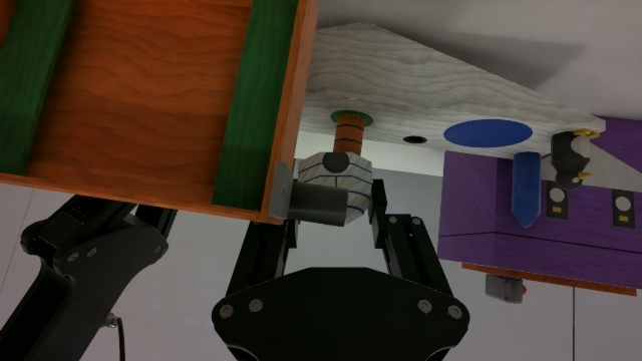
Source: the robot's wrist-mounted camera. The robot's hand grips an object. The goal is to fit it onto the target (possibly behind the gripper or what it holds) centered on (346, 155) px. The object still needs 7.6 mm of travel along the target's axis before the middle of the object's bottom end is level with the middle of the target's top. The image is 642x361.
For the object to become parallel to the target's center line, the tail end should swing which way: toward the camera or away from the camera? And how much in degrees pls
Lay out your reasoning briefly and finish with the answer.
If it were straight, the object would be seen about 76° from end-on
It's seen about 65° from end-on
Its tail end leans 76 - 65 = 11° toward the camera, so its leading end points away from the camera
Final answer: 11° away

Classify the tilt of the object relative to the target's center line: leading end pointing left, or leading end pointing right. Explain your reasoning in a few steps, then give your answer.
Leading end at (334, 167)
10 mm back along its center line: (334, 185)
If it were straight, that would be at (331, 185)
The difference has a component of 2.8 px right
At about 1.88 px/mm, that's 2.8 / 1.88 = 1.5 mm
Its tail end leans asin(1.5 / 10) = 9° that way, so its leading end points left
Final answer: Left

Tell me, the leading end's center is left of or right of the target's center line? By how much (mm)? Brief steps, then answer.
Leading end at (334, 167), target at (346, 155)
Gap along the axis ≈ 7.6 mm
Pushed straight on, it lands at (336, 154)
Its miss has a component of 10.1 px left
Scale that way ≈ 1.84 px/mm
Offset = 10.1 / 1.84 = 5.5 mm
Final answer: 5.5 mm left
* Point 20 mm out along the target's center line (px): (341, 191)
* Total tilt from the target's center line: 14°
